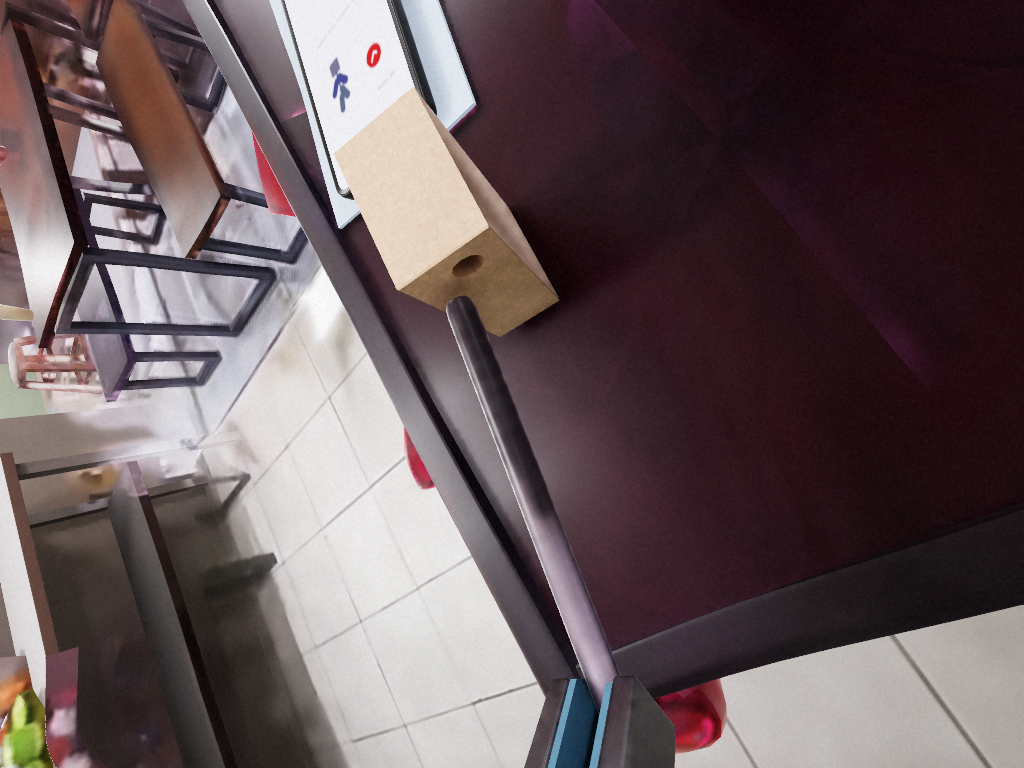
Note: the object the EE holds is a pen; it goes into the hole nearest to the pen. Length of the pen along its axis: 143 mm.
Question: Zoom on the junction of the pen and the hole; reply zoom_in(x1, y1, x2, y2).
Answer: zoom_in(400, 210, 590, 400)
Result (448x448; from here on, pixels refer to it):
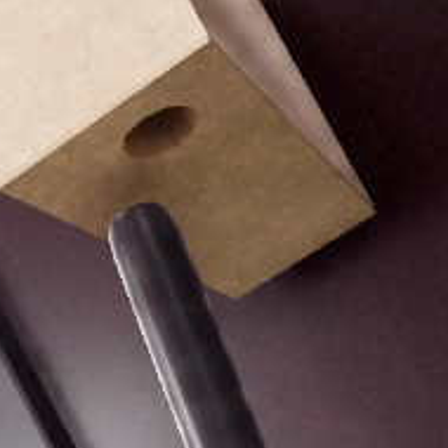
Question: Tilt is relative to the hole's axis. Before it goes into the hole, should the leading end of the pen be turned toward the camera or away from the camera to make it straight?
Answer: away
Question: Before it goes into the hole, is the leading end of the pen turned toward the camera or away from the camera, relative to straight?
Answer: toward
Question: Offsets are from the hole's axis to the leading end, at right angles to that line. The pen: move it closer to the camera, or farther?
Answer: Closer
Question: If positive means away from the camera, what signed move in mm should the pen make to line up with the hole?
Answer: -6.0 mm
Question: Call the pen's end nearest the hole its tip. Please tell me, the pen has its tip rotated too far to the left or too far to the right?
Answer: Too far to the right.
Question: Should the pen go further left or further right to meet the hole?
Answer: right
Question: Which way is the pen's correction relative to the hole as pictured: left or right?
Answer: Right
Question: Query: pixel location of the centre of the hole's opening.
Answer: (160,132)
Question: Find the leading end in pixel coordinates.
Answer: (136,215)
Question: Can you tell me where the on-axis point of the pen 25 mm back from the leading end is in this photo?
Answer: (208,400)
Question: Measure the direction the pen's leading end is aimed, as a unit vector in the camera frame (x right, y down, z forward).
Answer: [-0.36, -0.92, 0.16]
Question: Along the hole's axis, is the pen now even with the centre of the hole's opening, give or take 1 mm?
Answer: no
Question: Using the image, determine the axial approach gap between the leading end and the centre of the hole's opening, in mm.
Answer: 5.4 mm
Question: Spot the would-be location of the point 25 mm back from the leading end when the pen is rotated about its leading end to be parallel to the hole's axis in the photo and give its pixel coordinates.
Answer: (224,390)
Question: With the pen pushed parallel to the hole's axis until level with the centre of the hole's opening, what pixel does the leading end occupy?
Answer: (119,179)
